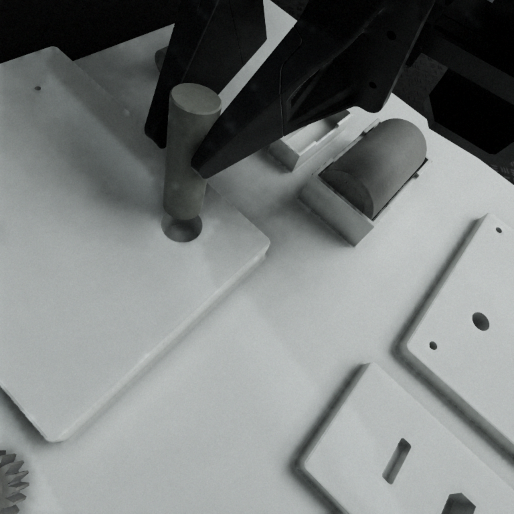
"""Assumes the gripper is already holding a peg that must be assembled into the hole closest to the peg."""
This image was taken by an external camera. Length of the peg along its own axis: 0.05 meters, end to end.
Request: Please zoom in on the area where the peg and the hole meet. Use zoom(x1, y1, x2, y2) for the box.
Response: zoom(20, 90, 260, 330)
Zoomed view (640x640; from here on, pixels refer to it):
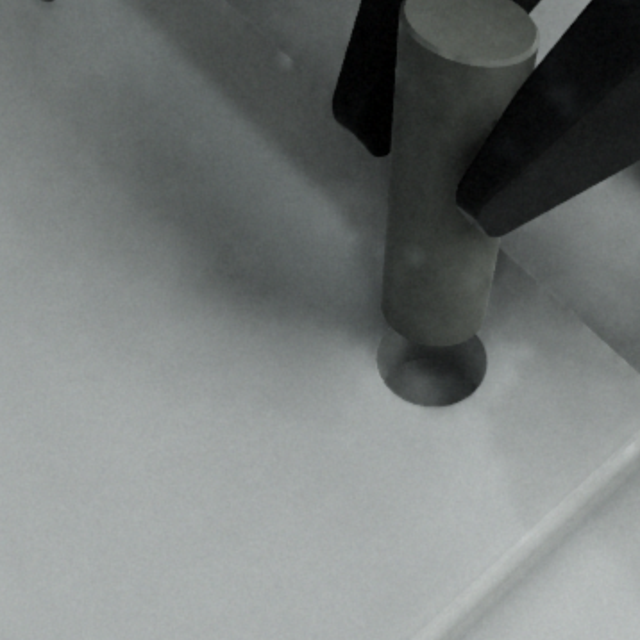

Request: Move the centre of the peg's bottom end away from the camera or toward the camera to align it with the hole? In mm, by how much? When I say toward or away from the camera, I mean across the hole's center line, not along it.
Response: toward, 7.5 mm

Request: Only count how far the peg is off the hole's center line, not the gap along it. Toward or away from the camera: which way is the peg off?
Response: Away from the camera

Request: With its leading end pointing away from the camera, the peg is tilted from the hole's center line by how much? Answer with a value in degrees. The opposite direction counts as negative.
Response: -8

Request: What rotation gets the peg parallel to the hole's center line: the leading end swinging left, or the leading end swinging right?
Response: right

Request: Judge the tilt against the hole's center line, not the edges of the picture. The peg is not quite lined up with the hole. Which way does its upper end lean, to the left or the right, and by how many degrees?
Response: To the right, 3°
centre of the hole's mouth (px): (432, 359)
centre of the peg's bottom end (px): (433, 309)
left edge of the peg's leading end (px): (380, 303)
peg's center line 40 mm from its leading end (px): (462, 91)
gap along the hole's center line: 2.9 mm
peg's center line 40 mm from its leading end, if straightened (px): (443, 121)
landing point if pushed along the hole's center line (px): (433, 319)
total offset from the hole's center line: 7.5 mm
